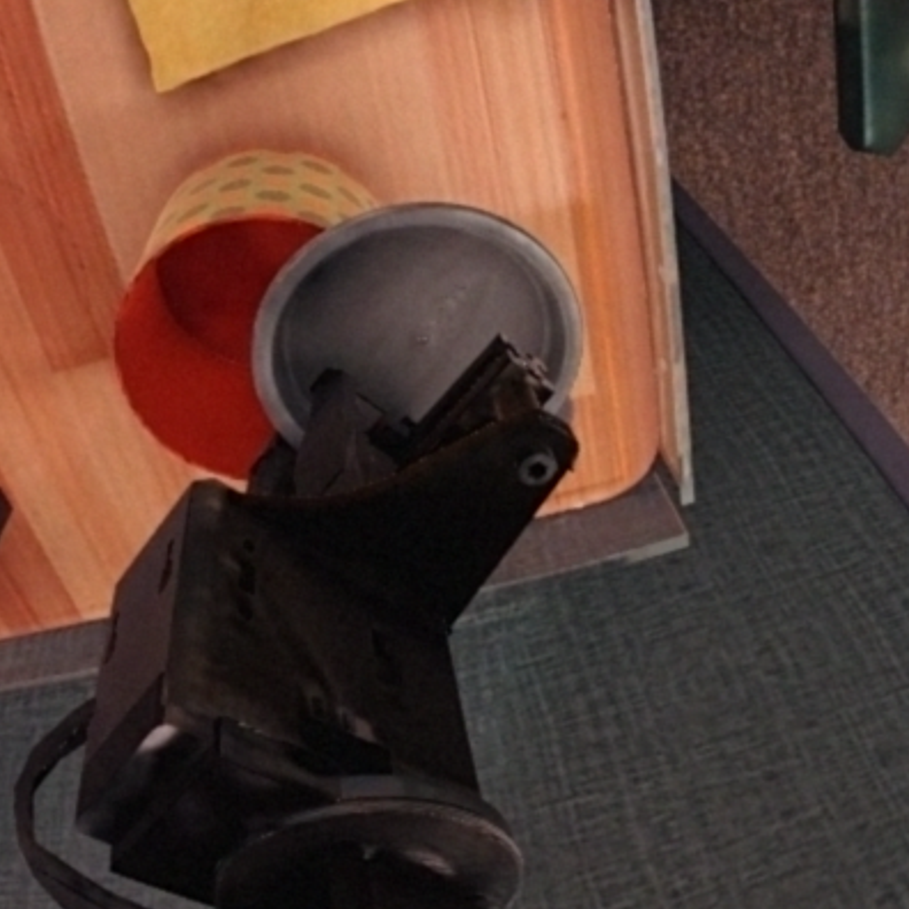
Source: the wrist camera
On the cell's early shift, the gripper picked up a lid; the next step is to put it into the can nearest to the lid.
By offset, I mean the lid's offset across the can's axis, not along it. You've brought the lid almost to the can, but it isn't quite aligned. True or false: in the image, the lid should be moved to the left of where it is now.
True
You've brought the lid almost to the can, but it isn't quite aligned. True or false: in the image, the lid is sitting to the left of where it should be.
False
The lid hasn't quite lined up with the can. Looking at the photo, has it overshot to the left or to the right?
It has overshot to the right.
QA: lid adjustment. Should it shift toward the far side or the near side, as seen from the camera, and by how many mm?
Far side, 5.5 mm
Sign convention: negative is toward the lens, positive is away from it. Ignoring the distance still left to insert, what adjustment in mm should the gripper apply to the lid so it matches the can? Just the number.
5.5
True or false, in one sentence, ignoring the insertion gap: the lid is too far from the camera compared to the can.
False, it is not too far from the camera.
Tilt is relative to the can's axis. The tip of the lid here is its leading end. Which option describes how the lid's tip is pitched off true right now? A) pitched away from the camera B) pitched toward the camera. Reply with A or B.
B
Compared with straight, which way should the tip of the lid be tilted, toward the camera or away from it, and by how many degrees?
Away from the camera, 5°
